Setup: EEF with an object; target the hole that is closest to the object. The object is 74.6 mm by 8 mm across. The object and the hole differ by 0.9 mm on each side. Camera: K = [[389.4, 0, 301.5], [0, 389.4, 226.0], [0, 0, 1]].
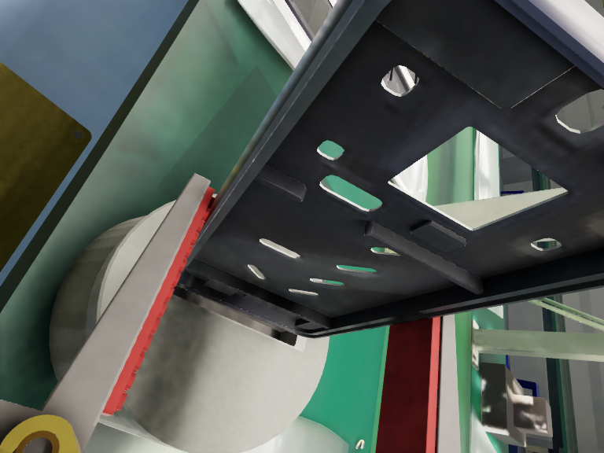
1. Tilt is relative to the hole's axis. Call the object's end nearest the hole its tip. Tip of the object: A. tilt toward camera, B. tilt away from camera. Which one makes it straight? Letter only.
A

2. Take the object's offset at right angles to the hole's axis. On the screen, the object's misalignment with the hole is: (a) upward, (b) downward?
(a) upward

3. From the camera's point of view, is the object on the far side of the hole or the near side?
The far side
